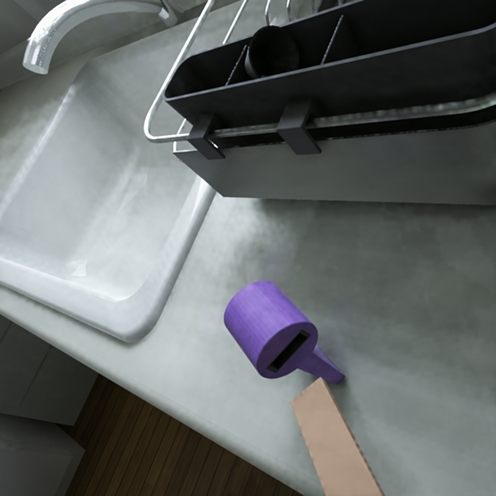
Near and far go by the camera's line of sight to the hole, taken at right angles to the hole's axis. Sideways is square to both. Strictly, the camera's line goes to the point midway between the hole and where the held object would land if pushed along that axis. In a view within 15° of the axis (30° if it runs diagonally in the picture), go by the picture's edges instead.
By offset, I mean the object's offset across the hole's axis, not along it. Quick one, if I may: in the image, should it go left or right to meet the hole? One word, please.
right

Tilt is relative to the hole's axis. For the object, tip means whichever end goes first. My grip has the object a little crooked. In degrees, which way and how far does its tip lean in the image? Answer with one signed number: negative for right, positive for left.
-10°

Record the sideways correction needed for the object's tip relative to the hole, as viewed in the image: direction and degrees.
Left, 10°

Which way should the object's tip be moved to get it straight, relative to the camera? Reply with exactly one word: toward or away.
toward

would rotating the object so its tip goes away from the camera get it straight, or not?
no

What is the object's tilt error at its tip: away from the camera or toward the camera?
The tip is off by 21° away from the camera.

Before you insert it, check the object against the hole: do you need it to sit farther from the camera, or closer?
Farther
